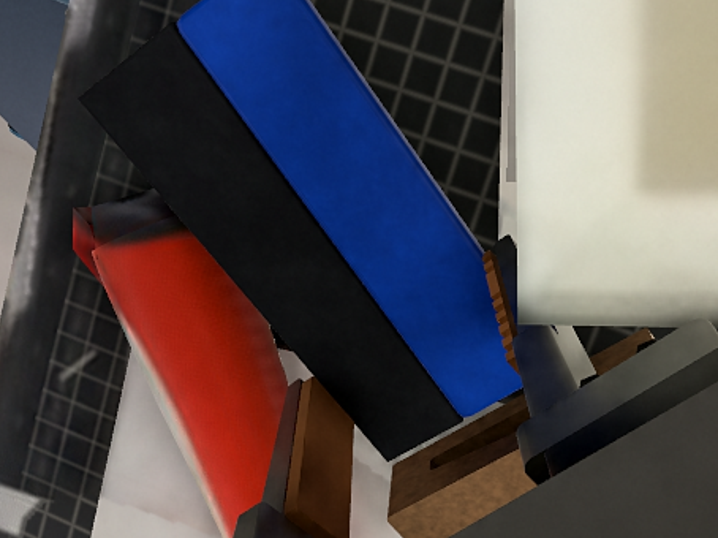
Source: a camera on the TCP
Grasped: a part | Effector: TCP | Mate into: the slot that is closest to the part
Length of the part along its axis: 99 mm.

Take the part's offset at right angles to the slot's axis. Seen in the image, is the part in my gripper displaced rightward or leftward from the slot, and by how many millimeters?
Leftward, 7.5 mm

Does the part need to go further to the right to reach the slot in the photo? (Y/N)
Y

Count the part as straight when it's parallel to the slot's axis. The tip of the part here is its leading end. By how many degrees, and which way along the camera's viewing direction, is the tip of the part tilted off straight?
5° toward the camera

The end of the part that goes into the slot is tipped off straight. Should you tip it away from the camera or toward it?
away
